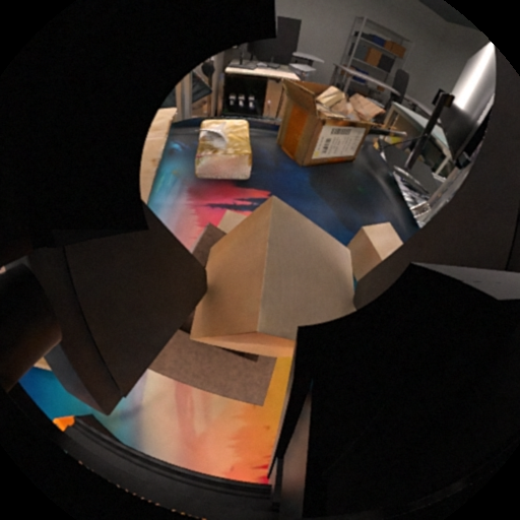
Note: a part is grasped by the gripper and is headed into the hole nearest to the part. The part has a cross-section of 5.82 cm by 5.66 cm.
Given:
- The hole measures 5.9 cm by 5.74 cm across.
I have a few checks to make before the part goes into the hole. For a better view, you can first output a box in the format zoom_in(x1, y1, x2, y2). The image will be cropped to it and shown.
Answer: zoom_in(140, 220, 360, 440)
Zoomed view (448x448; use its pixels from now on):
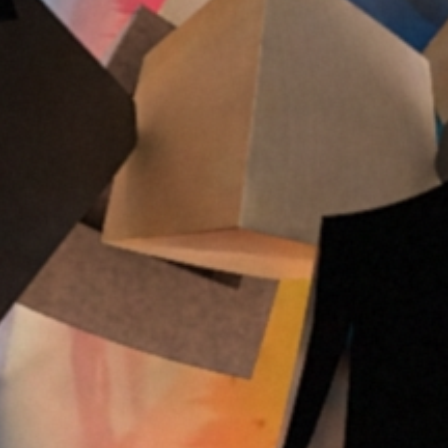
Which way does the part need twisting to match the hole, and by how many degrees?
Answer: Clockwise, 10°
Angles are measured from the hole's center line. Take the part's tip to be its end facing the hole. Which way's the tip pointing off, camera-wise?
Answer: Toward the camera.
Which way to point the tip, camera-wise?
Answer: Away from the camera.
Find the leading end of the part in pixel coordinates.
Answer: [209, 172]
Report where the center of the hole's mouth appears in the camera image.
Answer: [191, 178]
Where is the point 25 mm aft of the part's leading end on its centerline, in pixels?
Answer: [262, 155]
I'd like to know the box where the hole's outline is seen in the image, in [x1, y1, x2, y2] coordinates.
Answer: [73, 62, 281, 290]
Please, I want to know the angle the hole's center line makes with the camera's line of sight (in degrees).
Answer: 28°
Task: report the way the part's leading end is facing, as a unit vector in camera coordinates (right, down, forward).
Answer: [-0.60, 0.34, 0.72]
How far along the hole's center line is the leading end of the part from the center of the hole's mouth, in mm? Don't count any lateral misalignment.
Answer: 12.4 mm
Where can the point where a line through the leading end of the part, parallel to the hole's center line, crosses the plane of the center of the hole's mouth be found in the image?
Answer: [191, 178]
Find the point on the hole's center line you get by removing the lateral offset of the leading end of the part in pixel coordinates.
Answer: [209, 172]
